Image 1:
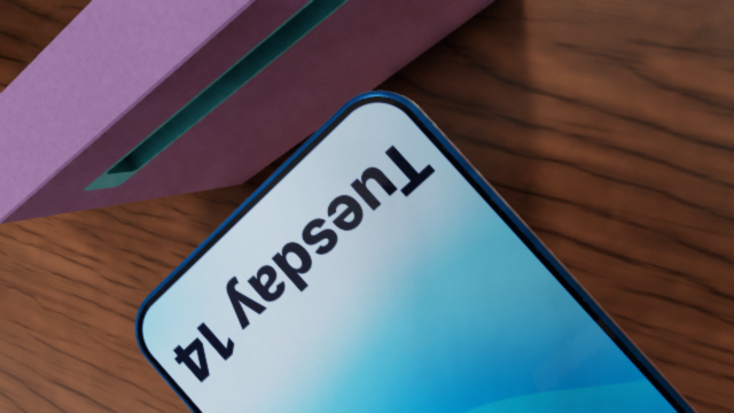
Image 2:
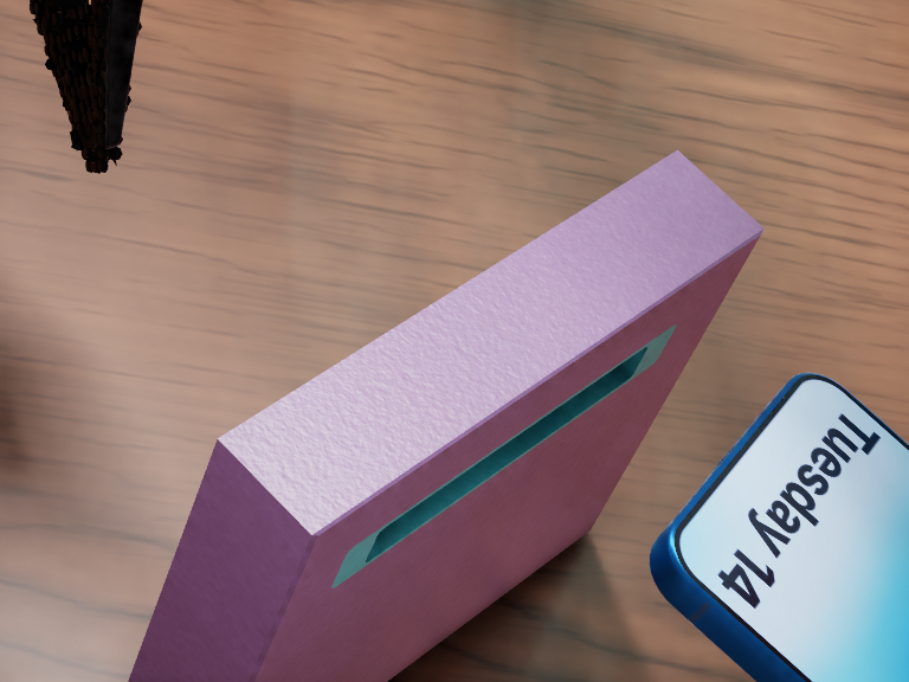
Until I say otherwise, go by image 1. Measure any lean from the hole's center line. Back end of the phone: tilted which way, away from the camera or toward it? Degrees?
Away from the camera, 2°
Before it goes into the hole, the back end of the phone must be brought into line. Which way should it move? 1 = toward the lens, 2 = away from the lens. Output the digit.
1
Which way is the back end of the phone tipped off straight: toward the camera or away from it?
The back end is tipped away from the camera.
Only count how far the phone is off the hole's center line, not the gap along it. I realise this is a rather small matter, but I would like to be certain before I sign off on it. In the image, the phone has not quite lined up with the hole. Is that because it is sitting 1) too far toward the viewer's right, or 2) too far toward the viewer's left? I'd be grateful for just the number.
2
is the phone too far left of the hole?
yes
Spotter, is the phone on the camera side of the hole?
Yes
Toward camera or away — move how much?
31.0 mm away from the camera.
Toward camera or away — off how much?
31.0 mm toward the camera.
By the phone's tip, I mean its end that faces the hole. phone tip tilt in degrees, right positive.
-12
